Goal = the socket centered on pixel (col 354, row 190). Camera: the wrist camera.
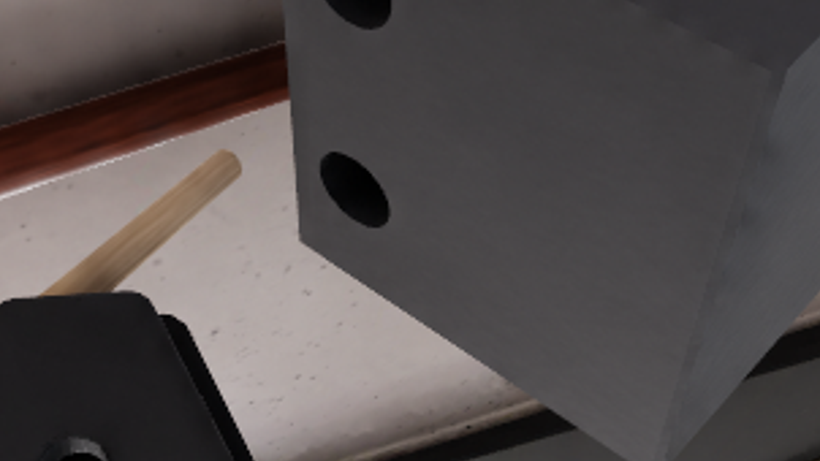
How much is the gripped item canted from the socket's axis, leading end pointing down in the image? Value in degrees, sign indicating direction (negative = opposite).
0
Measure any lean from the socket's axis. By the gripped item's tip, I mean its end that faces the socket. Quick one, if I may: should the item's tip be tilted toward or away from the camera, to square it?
Away
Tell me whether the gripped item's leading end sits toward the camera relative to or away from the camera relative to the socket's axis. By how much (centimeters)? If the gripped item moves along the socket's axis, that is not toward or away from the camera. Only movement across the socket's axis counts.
away, 0.62 cm
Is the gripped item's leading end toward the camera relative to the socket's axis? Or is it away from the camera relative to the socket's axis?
away
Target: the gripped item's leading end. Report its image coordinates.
(234, 159)
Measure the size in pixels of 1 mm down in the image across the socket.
10.3
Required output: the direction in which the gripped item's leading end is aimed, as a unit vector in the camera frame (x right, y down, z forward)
[0.72, -0.65, 0.25]
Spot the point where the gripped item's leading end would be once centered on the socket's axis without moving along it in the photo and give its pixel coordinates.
(322, 218)
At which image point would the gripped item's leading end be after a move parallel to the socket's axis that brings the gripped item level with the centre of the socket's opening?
(265, 133)
